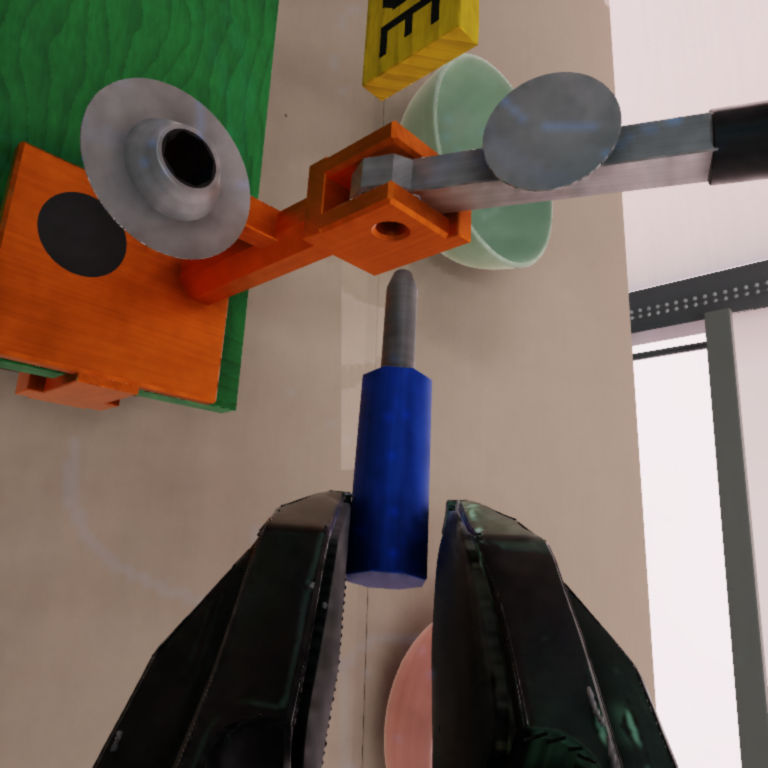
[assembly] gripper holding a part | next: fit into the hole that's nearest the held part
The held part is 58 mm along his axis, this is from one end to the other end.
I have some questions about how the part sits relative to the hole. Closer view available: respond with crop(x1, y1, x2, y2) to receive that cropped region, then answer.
crop(220, 110, 530, 420)
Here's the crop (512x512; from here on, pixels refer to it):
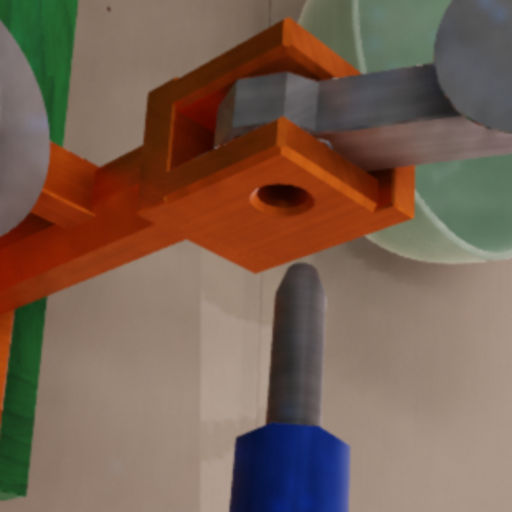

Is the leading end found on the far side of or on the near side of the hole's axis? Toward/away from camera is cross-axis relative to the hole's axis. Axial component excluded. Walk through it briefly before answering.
Leading end at x=302, y=271, hole at x=282, y=199
Gap along the axis ≈ 11.9 mm
Pushed straight in, it lands at x=307, y=179
Its miss has a component of 21.3 px to the near side
Scale that way ≈ 3.96 px/mm
Offset = 21.3 / 3.96 = 5.4 mm
=> Near side

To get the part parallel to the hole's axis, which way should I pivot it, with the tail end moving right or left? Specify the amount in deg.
0°

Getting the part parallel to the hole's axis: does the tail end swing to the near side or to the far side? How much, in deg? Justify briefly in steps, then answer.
If it were straight, the part would be seen about 66° from end-on
It's seen about 51° from end-on
Its tail end leans 66 - 51 = 15° to the near side, so its leading end points to the far side
=> 15° to the far side
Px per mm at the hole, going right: 7.9
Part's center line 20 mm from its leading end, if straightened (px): x=293, y=434
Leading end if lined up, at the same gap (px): x=277, y=287
